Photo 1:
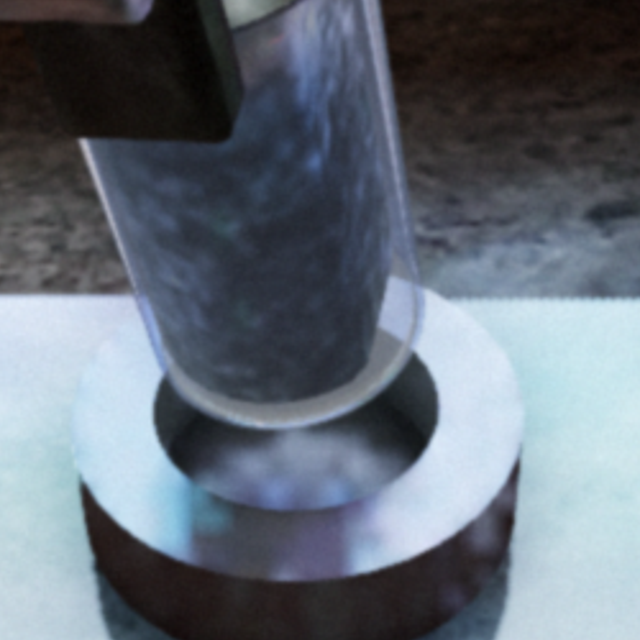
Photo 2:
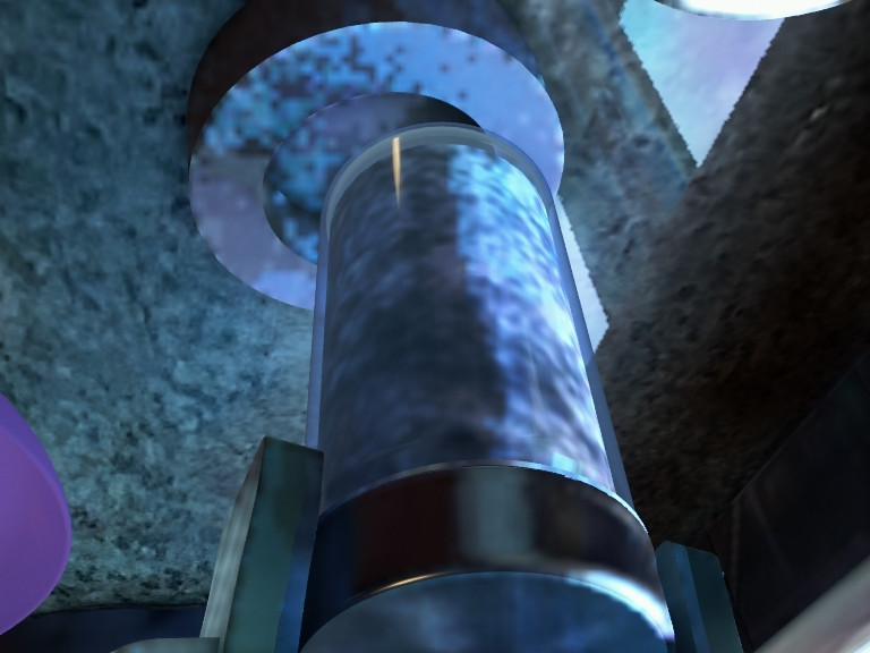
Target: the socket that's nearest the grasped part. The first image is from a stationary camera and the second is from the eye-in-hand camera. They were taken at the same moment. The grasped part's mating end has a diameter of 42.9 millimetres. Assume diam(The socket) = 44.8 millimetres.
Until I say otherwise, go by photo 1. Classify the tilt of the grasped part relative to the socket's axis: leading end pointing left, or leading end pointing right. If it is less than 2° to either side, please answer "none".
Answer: right
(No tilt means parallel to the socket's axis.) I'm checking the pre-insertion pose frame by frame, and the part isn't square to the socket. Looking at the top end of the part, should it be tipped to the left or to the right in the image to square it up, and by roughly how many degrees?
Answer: To the right, about 8°
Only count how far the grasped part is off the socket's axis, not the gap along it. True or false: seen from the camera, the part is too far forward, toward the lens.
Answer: False
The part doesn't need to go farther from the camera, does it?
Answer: No, it doesn't.
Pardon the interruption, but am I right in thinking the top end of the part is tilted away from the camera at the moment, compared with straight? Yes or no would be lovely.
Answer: No
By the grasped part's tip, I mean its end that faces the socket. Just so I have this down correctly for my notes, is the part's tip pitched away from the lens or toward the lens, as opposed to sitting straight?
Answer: Away
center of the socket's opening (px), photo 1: [295, 404]
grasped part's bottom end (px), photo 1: [290, 327]
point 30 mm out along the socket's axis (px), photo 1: [289, 255]
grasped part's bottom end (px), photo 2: [437, 218]
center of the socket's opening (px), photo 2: [382, 191]
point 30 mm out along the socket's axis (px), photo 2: [407, 309]
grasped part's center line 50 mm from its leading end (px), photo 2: [455, 414]
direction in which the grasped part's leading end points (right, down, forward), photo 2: [-0.05, -0.65, 0.75]
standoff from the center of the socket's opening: 8 mm
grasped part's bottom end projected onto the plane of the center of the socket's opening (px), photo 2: [430, 190]
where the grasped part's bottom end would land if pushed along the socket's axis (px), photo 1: [291, 364]
